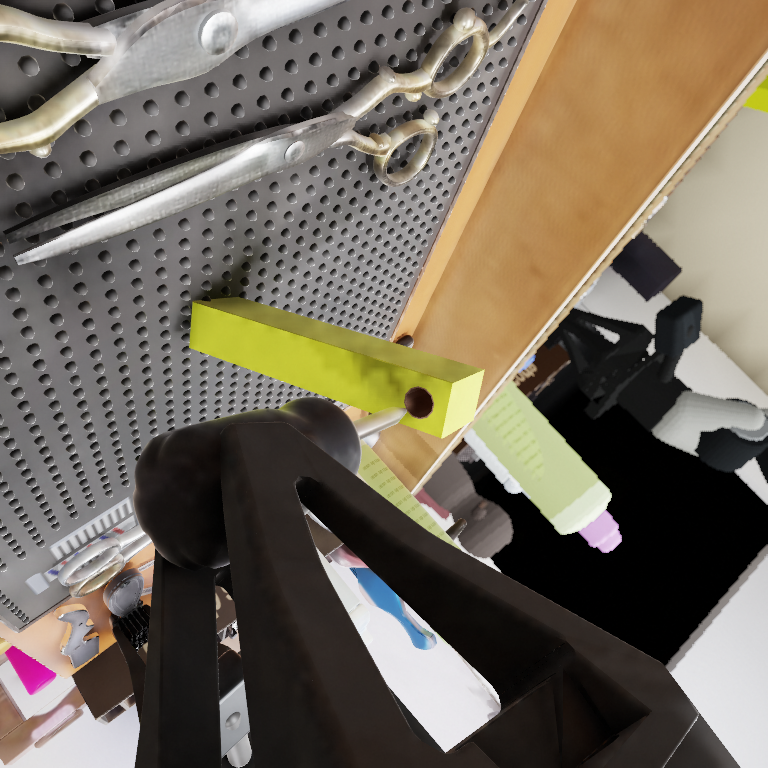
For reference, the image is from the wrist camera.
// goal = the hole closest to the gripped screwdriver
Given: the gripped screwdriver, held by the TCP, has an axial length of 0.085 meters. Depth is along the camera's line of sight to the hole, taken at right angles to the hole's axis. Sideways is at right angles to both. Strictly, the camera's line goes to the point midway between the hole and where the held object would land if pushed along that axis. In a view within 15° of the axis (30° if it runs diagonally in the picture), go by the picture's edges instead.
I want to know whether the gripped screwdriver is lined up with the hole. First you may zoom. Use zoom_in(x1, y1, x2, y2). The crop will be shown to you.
zoom_in(360, 350, 470, 460)
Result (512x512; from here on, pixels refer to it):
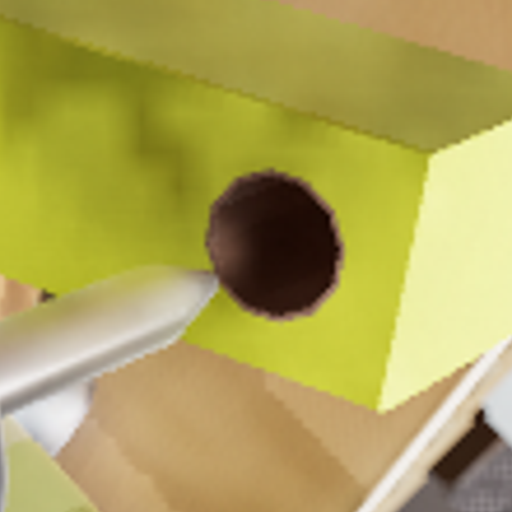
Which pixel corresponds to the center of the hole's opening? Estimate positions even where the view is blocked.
(274, 246)
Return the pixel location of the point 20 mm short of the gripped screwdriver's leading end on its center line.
(36, 353)
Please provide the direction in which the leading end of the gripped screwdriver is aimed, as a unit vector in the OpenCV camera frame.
[0.49, -0.16, 0.86]
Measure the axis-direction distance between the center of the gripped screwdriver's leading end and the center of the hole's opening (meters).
0.002 m
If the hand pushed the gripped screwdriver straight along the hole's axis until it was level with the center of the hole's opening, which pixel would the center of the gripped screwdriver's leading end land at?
(222, 275)
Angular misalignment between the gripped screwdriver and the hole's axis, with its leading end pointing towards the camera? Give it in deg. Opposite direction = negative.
-1
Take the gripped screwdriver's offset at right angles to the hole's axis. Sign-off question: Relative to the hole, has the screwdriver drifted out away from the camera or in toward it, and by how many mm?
Out away from the camera, 4 mm
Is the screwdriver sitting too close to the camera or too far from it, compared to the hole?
Too far
